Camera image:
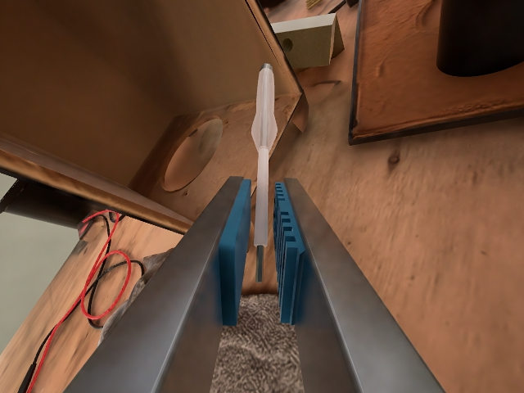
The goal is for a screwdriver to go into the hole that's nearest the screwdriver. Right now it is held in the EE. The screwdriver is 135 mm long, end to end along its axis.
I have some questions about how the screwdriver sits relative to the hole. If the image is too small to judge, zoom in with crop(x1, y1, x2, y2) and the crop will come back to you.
crop(220, 10, 340, 130)
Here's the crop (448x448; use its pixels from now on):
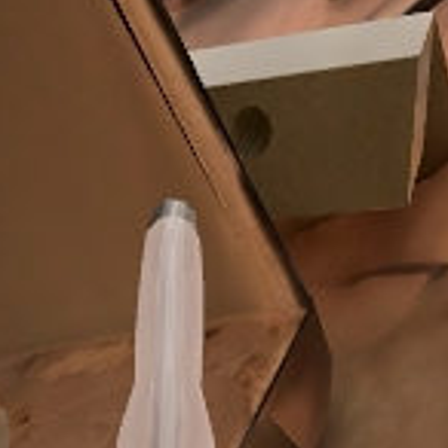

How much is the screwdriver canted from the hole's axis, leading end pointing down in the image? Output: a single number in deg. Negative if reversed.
-5

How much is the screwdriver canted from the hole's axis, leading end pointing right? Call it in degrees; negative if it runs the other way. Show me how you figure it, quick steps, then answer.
Leading end at (172, 224)
50 mm back along its center line: (167, 395)
If it were straight, that would be at (75, 358)
The difference has a component of 87.5 px right
At about 6.59 px/mm, that's 87.5 / 6.59 = 13.3 mm
Its rear end leans asin(13.3 / 50) = 15° that way, so its leading end points left
Answer: -15

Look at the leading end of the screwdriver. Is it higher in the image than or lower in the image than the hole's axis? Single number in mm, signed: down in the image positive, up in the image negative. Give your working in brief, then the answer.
Leading end at (172, 224), hole at (250, 133)
Gap along the axis ≈ 86.8 mm
Pushed straight in, it lands at (269, 90)
Its miss has a component of 44.2 px up in the image
Scale that way ≈ 4.82 px/mm
Offset = 44.2 / 4.82 = 9.2 mm
Answer: -9.2

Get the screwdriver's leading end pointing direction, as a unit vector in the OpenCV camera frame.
[0.03, -0.85, 0.53]
